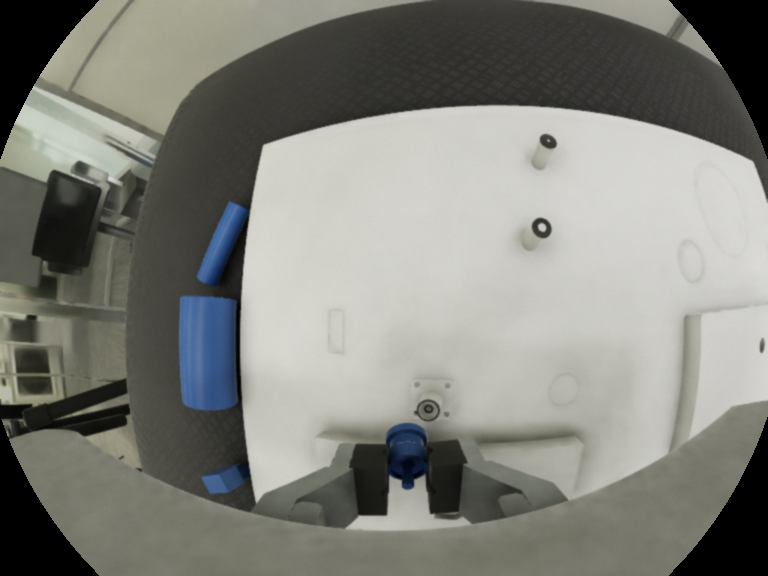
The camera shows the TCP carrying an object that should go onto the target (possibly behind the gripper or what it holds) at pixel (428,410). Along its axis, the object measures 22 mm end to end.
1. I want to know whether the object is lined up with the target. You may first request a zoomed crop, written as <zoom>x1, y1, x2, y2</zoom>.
<zoom>360, 350, 500, 490</zoom>
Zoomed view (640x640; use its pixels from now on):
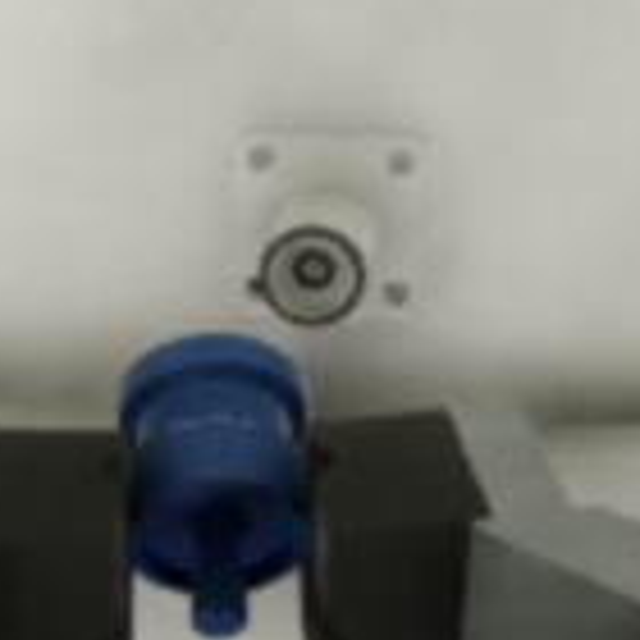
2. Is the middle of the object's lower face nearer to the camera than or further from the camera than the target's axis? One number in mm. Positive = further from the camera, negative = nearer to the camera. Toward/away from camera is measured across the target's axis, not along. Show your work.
Leading end at [212, 396], target at [311, 278]
Gap along the axis ≈ 4.6 mm
Pushed straight on, it lands at [222, 375]
Its miss has a component of 122.2 px further from the camera
Scale that way ≈ 11.6 px/mm
Offset = 122.2 / 11.6 = 10.5 mm
Answer: +10.5
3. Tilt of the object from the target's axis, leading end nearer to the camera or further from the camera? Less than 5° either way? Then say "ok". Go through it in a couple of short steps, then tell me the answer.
Leading end at [212, 396]
20 mm back along its center line: [219, 600]
If it were straight, that would be at [154, 514]
The difference has a component of 71.7 px further from the camera
At about 12.74 px/mm, that's 71.7 / 12.74 = 5.6 mm
Its back end leans asin(5.6 / 20) = 16° that way, so its leading end points nearer to the camera
Answer: nearer
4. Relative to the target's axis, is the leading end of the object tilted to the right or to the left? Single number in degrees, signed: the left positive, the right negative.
+18
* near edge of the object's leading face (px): [248, 332]
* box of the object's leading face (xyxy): [116, 328, 307, 458]
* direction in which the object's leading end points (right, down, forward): [0.04, -0.24, 0.97]
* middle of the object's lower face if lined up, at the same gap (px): [305, 296]
